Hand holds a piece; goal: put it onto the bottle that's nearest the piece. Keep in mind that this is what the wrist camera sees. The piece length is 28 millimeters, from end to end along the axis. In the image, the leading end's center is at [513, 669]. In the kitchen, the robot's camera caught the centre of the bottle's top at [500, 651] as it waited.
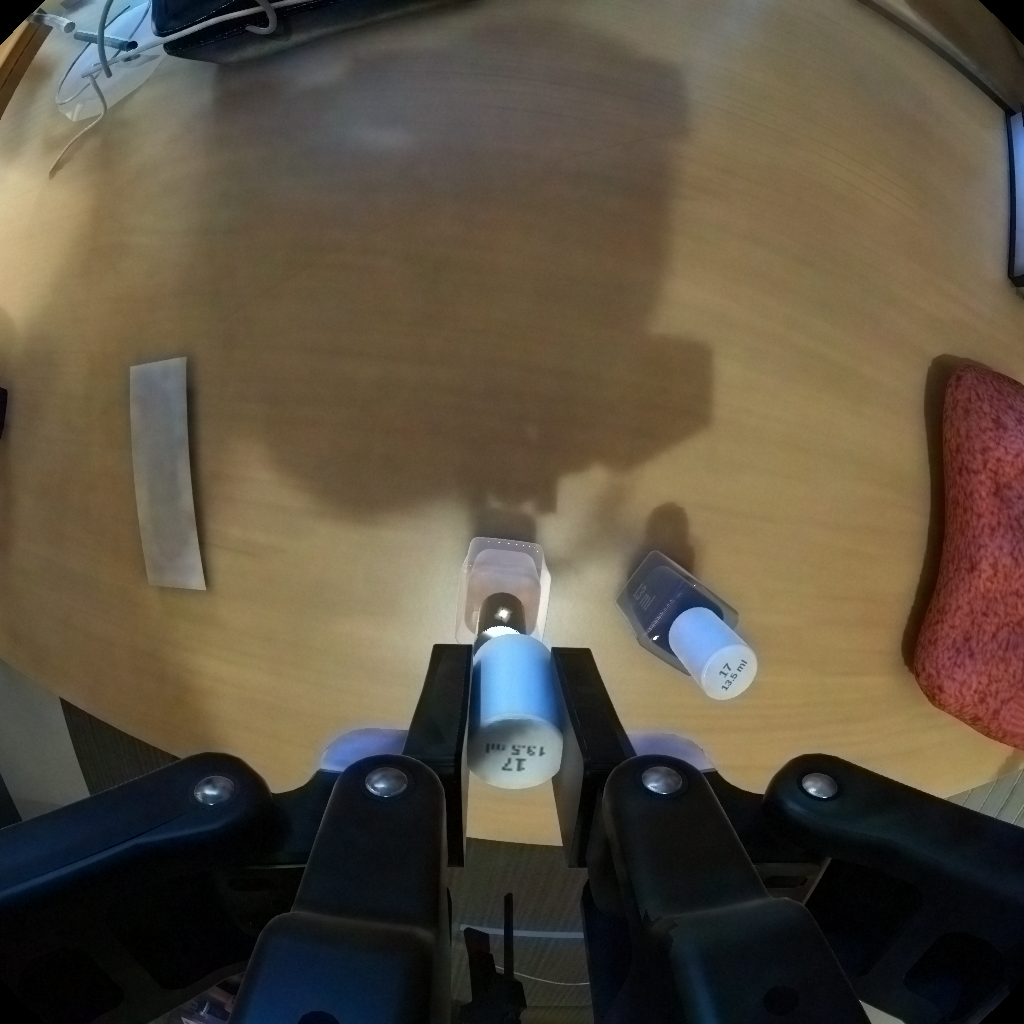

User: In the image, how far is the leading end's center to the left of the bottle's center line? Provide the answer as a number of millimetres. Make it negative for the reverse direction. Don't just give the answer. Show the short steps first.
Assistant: Leading end at [513, 669], bottle at [500, 651]
Gap along the axis ≈ 13.6 mm
Pushed straight on, it lands at [512, 642]
Its miss has a component of 12.1 px to the right
Scale that way ≈ 4.27 px/mm
Offset = 12.1 / 4.27 = 2.8 mm
Final answer: -2.8
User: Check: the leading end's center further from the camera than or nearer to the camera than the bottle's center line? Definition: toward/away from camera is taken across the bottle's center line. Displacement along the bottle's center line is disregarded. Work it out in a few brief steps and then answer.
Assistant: Leading end at [513, 669], bottle at [500, 651]
Gap along the axis ≈ 13.6 mm
Pushed straight on, it lands at [512, 642]
Its miss has a component of 9.5 px nearer to the camera
Scale that way ≈ 3.81 px/mm
Offset = 9.5 / 3.81 = 2.5 mm
Final answer: Nearer
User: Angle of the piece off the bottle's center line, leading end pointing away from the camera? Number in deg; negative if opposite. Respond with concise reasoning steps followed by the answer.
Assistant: If it were straight, the piece would be seen about 28° from end-on
It's seen about 31° from end-on
Its tail end leans 31 - 28 = 3° further from the camera, so its leading end points nearer to the camera
Final answer: -3
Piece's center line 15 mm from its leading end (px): [514, 710]
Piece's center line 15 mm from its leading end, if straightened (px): [514, 707]
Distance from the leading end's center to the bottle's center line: 3.8 mm
